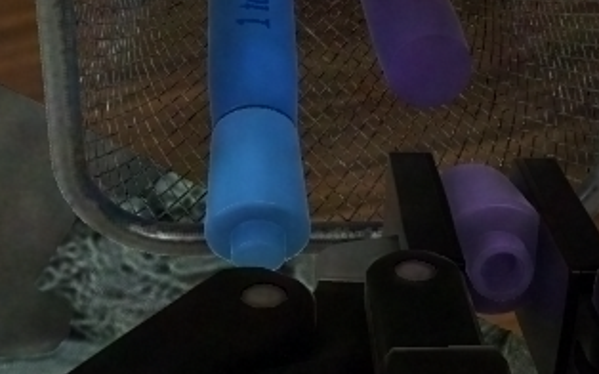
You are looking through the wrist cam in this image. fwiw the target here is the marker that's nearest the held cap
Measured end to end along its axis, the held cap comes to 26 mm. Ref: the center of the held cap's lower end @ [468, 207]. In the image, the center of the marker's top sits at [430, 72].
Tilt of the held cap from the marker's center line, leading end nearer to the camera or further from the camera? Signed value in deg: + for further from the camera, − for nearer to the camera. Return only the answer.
+17

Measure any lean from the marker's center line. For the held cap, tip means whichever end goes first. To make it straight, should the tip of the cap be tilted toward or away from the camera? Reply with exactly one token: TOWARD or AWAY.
TOWARD

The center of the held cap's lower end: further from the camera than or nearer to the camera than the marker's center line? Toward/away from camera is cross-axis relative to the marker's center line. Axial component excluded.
Further

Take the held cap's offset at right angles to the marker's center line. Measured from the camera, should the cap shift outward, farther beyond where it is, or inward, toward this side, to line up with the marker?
Inward

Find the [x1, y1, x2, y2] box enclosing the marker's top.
[387, 33, 473, 108]

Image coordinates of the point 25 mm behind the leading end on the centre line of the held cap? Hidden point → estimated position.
[499, 271]

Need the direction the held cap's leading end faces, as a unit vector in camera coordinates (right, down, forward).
[-0.01, -0.30, 0.95]

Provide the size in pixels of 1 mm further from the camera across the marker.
4.7

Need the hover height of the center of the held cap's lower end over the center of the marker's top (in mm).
28.5 mm

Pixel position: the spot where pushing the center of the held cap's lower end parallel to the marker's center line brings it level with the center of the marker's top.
[439, 112]

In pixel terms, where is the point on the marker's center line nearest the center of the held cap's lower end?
[458, 163]
